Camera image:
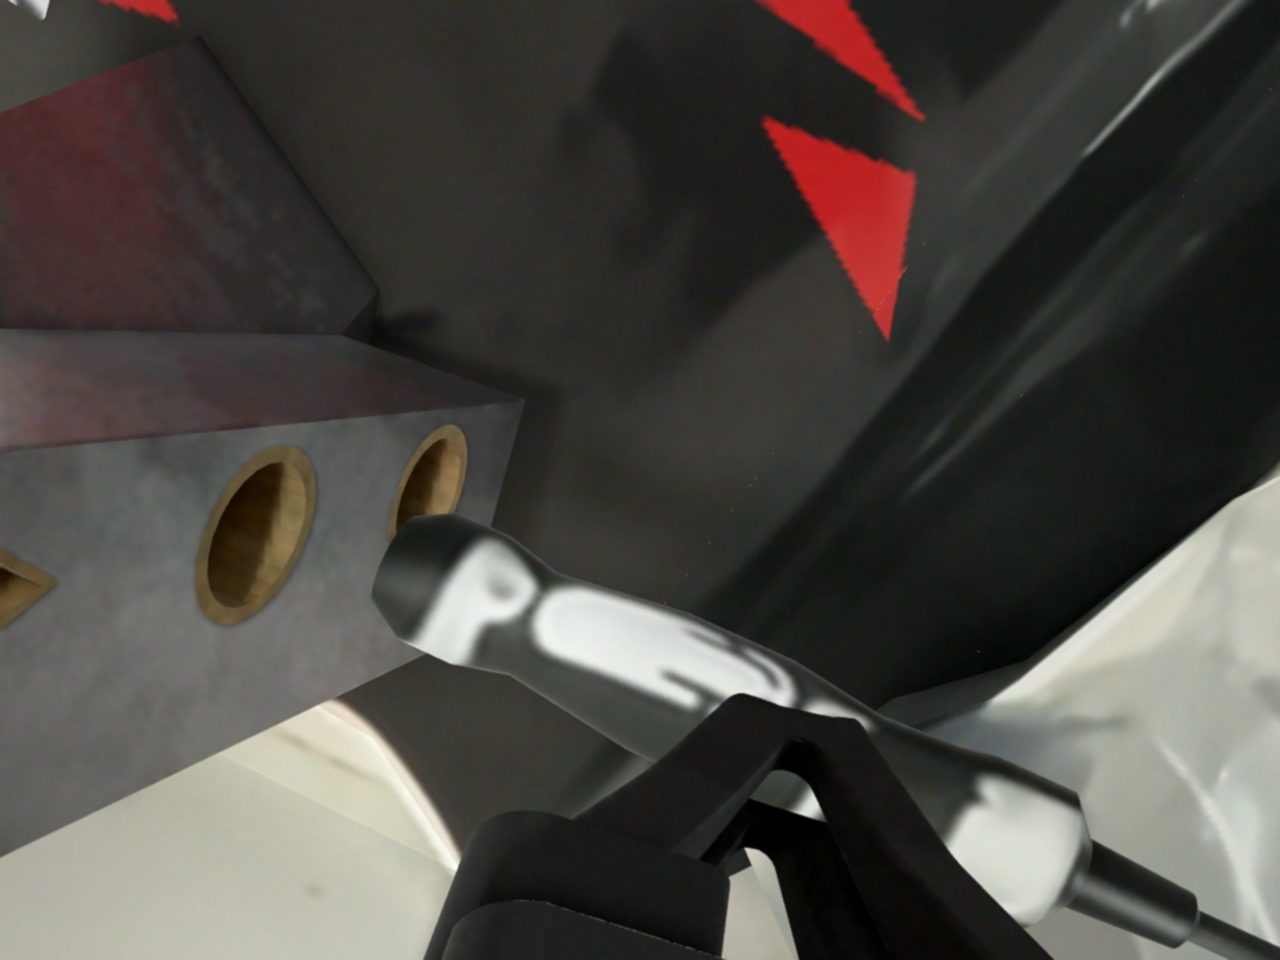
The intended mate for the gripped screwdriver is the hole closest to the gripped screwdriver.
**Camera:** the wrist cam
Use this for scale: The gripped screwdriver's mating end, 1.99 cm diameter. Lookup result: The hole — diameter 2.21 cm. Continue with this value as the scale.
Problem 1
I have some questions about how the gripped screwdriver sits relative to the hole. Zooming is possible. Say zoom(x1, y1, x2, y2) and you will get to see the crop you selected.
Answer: zoom(50, 110, 750, 810)
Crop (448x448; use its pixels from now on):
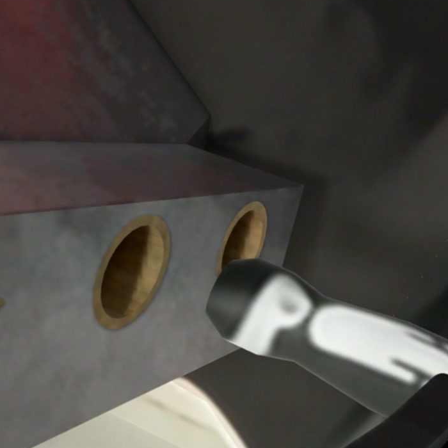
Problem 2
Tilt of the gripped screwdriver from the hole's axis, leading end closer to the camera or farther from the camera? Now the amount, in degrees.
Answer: closer, 10 deg
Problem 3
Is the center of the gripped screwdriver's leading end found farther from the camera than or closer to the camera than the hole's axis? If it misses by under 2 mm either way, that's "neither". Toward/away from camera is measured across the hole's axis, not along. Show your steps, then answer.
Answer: Leading end at x=221, y=288, hole at x=133, y=272
Gap along the axis ≈ 18.4 mm
Pushed straight in, it lands at x=153, y=261
Its miss has a component of 13.4 px farther from the camera
Scale that way ≈ 2.23 px/mm
Offset = 13.4 / 2.23 = 6.0 mm
Answer: farther
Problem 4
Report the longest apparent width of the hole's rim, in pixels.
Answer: 101 px
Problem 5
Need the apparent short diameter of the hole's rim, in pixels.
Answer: 51 px
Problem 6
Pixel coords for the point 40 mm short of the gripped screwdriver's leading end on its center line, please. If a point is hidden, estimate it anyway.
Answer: x=382, y=362
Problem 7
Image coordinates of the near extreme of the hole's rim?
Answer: x=108, y=262
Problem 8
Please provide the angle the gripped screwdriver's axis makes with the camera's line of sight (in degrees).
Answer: 76 deg
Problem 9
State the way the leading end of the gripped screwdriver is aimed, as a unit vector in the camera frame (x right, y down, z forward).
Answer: [-0.91, -0.40, 0.11]
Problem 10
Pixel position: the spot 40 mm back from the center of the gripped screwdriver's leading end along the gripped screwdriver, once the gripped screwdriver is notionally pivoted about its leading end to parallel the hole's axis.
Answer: x=382, y=351
